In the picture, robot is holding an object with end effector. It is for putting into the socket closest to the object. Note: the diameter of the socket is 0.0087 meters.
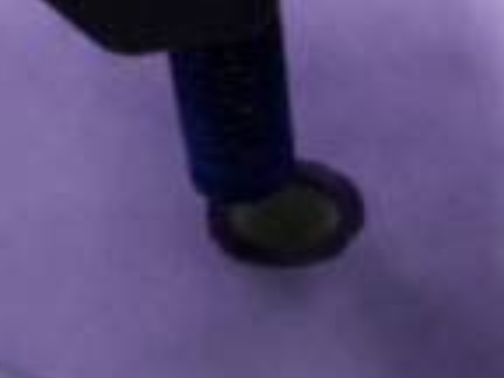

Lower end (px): [243, 169]
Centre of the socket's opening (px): [285, 210]
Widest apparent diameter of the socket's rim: 109 px
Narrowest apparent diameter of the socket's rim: 75 px
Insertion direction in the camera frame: [-0.10, 0.62, 0.78]
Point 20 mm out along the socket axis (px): [281, 0]
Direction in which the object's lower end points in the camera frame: [-0.04, 0.60, 0.80]
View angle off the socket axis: 46 degrees
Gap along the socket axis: 4.3 mm
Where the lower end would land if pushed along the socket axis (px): [245, 210]

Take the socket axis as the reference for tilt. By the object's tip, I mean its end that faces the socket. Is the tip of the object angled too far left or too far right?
Too far right

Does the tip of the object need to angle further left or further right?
Further left

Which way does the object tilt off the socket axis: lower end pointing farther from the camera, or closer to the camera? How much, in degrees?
Farther, 1 degree

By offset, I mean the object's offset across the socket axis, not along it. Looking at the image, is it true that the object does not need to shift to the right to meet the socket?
No

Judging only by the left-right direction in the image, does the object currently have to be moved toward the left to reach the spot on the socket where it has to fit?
No
